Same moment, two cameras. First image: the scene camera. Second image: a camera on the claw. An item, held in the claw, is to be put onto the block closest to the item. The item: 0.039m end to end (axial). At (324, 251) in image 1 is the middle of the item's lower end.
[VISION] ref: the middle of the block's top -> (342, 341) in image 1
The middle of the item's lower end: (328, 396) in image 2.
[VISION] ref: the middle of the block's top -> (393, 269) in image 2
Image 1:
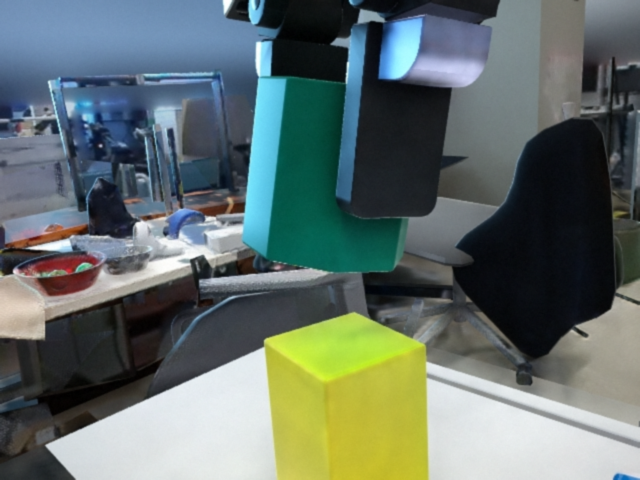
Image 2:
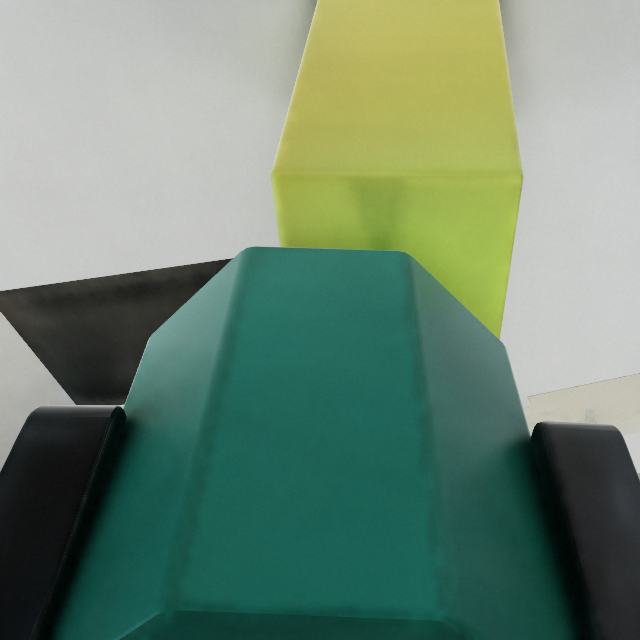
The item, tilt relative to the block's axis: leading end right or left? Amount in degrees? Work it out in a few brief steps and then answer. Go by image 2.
Leading end at (328, 396)
20 mm back along its center line: (322, 545)
If it were straight, that would be at (305, 567)
The difference has a component of 15.4 px right
At about 11.15 px/mm, that's 15.4 / 11.15 = 1.4 mm
Its back end leans asin(1.4 / 20) = 4° that way, so its leading end points left
Answer: left, 4°
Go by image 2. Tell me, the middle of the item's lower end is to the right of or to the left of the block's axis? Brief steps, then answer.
Leading end at (328, 396), block at (393, 269)
Gap along the axis ≈ 21.7 mm
Pushed straight on, it lands at (345, 266)
Its miss has a component of 48.8 px left
Scale that way ≈ 7.72 px/mm
Offset = 48.8 / 7.72 = 6.3 mm
Answer: left
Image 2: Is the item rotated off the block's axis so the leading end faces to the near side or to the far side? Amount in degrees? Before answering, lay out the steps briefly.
If it were straight, the item would be seen about 51° from end-on
It's seen about 41° from end-on
Its back end leans 51 - 41 = 10° to the near side, so its leading end points to the far side
Answer: far side, 10°
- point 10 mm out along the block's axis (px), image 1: (339, 302)
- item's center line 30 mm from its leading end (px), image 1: (340, 128)
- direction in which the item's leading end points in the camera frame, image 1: [-0.13, 0.97, 0.21]
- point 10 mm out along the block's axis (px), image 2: (390, 324)
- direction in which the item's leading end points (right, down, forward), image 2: [0.03, -0.58, 0.82]
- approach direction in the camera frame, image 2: [0.11, -0.71, 0.70]
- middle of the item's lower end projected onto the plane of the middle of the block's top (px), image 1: (329, 332)
